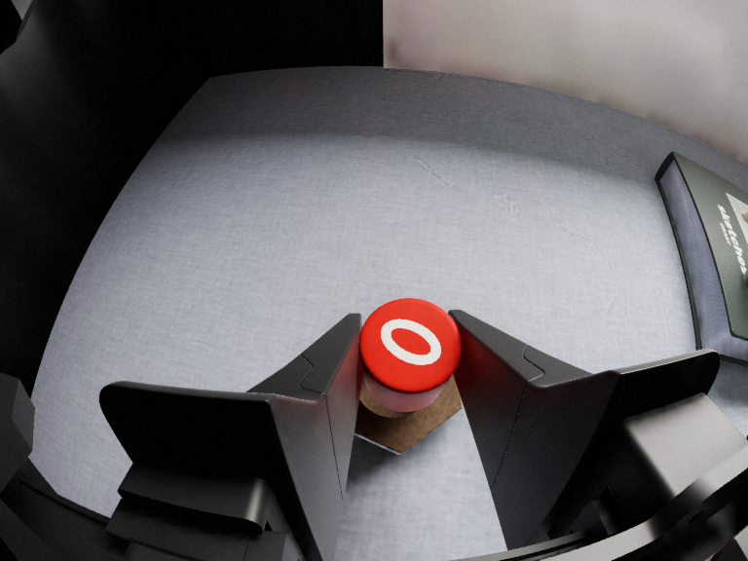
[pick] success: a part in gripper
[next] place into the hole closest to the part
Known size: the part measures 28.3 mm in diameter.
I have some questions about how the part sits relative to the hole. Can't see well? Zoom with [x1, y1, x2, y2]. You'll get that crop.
[320, 300, 480, 460]
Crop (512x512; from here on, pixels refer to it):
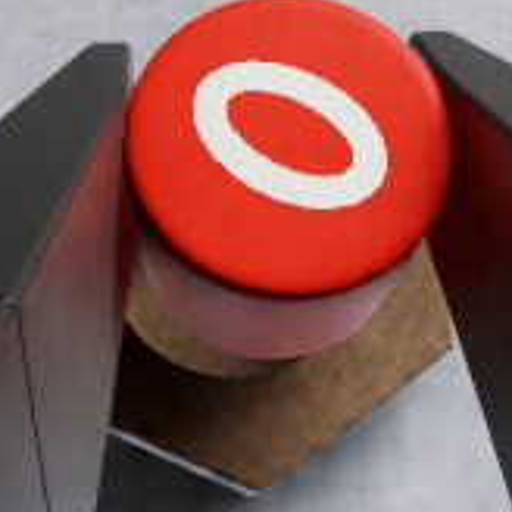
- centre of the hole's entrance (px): x=234, y=254
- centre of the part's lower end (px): x=270, y=233
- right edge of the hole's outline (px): x=359, y=250
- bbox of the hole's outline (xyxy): [108, 137, 358, 377]
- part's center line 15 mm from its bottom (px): x=279, y=189
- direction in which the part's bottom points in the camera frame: [0.03, 0.53, 0.85]
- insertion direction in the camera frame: [0.03, 0.50, 0.86]

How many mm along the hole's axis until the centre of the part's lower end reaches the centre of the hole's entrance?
Hard to tell when looking along the axis: probably 6 to 20 mm. A look from the side would help.
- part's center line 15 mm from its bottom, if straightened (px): x=280, y=193
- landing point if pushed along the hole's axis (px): x=265, y=258

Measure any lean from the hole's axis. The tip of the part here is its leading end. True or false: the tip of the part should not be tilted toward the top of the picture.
False

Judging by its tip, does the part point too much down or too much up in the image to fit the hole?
down

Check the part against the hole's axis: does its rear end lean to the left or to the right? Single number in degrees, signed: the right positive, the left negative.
0

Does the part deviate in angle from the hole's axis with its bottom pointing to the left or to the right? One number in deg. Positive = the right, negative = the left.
0
